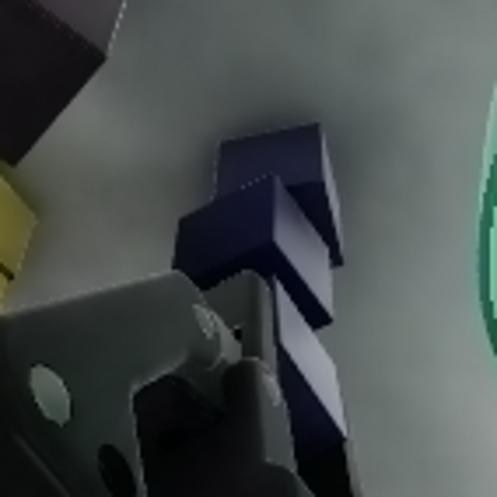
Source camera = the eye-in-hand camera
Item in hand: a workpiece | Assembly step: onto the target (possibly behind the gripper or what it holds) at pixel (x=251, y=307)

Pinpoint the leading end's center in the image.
(251, 347)

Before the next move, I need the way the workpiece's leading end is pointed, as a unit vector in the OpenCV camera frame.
[0.00, -0.44, 0.90]

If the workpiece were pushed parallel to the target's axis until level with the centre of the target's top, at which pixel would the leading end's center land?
(251, 324)

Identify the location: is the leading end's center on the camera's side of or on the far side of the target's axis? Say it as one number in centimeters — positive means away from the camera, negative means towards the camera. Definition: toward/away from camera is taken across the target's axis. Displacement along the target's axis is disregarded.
0.5

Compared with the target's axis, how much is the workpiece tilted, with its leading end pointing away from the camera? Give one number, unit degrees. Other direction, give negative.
11.1

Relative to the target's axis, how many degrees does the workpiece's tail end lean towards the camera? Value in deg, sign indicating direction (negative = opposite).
11.1

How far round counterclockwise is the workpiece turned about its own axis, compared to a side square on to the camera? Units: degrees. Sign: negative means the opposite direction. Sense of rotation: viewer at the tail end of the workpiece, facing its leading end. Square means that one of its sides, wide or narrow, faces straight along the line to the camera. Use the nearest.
28.6

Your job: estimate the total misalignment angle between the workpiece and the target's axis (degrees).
11.3°
